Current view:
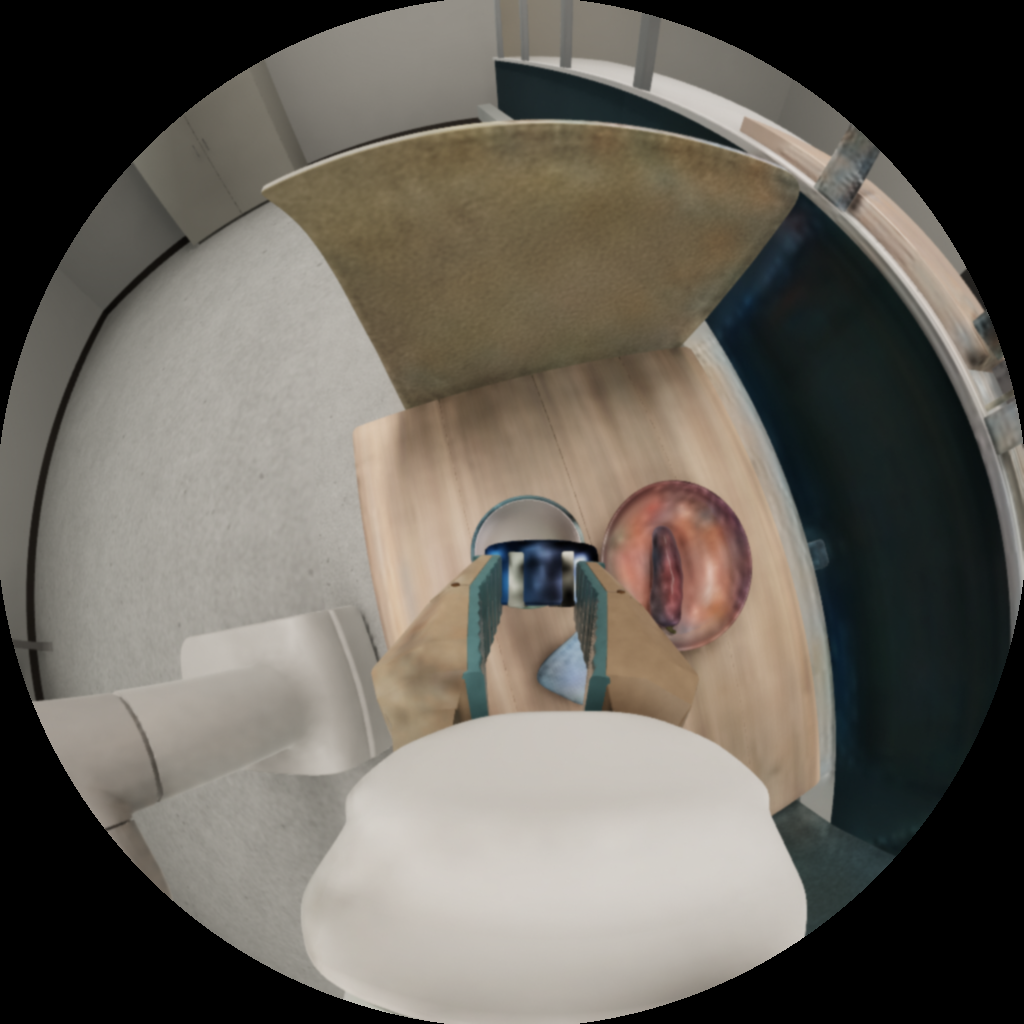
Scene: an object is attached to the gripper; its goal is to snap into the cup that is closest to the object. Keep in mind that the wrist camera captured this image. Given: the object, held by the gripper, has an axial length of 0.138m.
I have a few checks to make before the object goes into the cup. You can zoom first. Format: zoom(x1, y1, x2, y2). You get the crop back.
zoom(380, 430, 680, 730)
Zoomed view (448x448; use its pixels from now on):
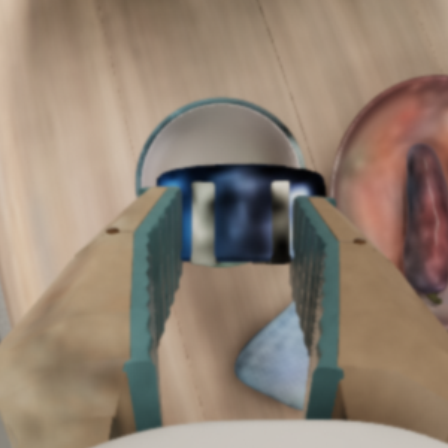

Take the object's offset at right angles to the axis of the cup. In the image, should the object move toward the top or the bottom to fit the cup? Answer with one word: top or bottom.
top

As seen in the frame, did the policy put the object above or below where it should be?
Below

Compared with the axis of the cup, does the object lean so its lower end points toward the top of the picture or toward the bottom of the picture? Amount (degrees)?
Down, 1°

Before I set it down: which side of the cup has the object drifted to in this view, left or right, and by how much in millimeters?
Right, 8 millimeters

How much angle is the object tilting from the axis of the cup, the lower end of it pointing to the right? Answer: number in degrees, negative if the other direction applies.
1
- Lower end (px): [235, 235]
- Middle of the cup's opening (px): [221, 180]
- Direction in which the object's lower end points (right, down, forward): [0.06, 0.26, 0.96]
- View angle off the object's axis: 3°

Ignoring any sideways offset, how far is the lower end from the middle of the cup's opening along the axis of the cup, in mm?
Unclear when looking along the axis: about 0 to 14 mm. A side view would help.
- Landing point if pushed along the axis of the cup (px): [234, 236]
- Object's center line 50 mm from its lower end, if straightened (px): [238, 231]
